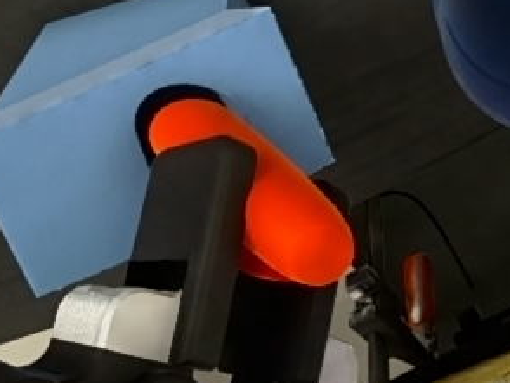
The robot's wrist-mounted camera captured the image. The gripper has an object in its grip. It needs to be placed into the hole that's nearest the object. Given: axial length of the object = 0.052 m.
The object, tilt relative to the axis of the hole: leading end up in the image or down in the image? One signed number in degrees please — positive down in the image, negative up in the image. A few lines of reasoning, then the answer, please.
Leading end at (195, 139)
50 mm back along its center line: (320, 257)
If it were straight, that would be at (252, 197)
The difference has a component of 70.8 px down in the image
At about 6.3 px/mm, that's 70.8 / 6.3 = 11.2 mm
Its rear end leans asin(11.2 / 50) = 13° that way, so its leading end points up in the image
Answer: -13
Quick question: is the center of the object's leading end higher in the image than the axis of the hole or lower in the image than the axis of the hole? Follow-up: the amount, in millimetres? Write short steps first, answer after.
Leading end at (195, 139), hole at (194, 136)
Gap along the axis ≈ 3.9 mm
Pushed straight in, it lands at (192, 136)
Its miss has a component of 0.4 px up in the image
Scale that way ≈ 4.47 px/mm
Offset = 0.4 / 4.47 = 0.1 mm
Answer: Higher, 0.1 mm
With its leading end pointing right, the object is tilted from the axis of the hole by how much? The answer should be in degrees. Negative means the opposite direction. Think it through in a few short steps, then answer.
Leading end at (195, 139)
50 mm back along its center line: (320, 257)
If it were straight, that would be at (252, 197)
The difference has a component of 75.8 px right
At about 6.43 px/mm, that's 75.8 / 6.43 = 11.8 mm
Its rear end leans asin(11.8 / 50) = 14° that way, so its leading end points left
Answer: -14
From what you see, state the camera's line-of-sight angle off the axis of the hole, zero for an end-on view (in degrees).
14 degrees
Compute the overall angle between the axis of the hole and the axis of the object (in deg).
19 degrees
